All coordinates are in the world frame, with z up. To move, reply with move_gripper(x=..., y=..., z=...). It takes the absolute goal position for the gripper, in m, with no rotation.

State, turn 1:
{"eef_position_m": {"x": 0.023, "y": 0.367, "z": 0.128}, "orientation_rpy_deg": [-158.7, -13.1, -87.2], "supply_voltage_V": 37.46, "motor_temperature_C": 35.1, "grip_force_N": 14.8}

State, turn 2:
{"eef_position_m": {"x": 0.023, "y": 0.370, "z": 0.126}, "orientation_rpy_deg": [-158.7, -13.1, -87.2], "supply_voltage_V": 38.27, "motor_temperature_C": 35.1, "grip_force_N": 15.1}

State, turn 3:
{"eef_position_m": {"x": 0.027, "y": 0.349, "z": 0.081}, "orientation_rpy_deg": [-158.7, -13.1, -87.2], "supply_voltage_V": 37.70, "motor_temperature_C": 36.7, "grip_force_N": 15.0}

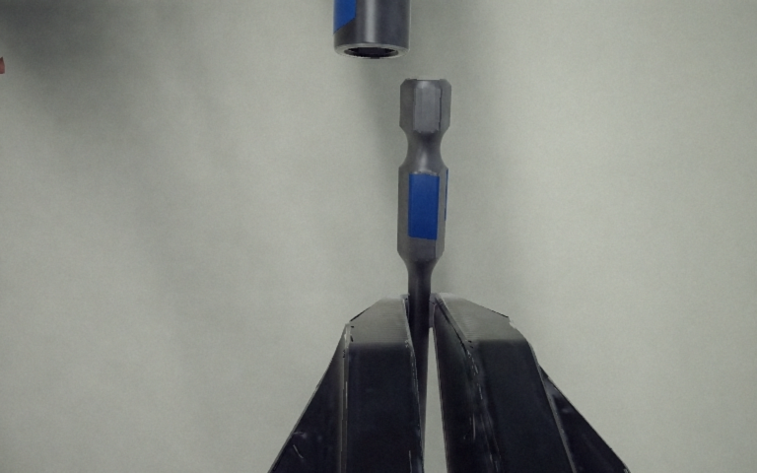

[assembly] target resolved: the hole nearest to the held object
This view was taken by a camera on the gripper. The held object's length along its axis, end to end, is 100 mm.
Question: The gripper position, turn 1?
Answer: {"x": 0.023, "y": 0.367, "z": 0.128}
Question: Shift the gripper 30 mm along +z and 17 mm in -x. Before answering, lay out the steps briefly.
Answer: Now at {"x": 0.027, "y": 0.349, "z": 0.081}
Move by {"x": -0.017, "y": 0.000, "z": 0.030}
x: 0.027 - 0.017 = 0.010
y: 0.349 + 0.000 = 0.349
z: 0.081 + 0.030 = 0.111
So: move_gripper(x=0.010, y=0.349, z=0.111)
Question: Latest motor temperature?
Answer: 36.7 C
